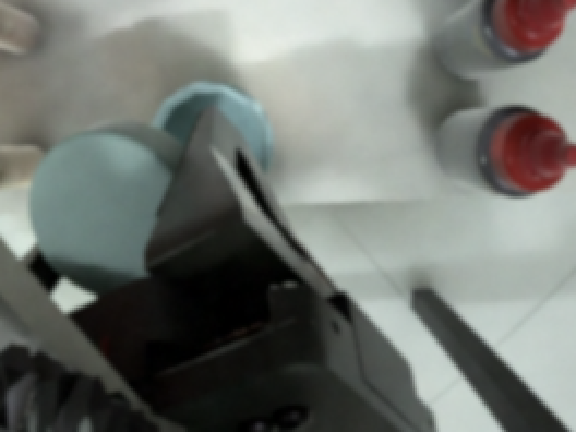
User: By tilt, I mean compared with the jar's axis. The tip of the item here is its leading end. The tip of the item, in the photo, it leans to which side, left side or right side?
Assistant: right

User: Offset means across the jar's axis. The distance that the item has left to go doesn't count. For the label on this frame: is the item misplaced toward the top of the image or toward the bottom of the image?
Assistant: Bottom

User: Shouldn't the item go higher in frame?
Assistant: Yes

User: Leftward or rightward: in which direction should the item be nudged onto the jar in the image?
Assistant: Rightward

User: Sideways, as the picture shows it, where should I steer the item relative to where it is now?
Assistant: Further right

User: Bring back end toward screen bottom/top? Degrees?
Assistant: Toward screen top, 12°

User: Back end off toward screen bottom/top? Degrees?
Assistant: Toward screen bottom, 12°

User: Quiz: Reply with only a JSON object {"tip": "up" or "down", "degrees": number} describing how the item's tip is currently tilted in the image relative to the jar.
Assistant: {"tip": "up", "degrees": 12}
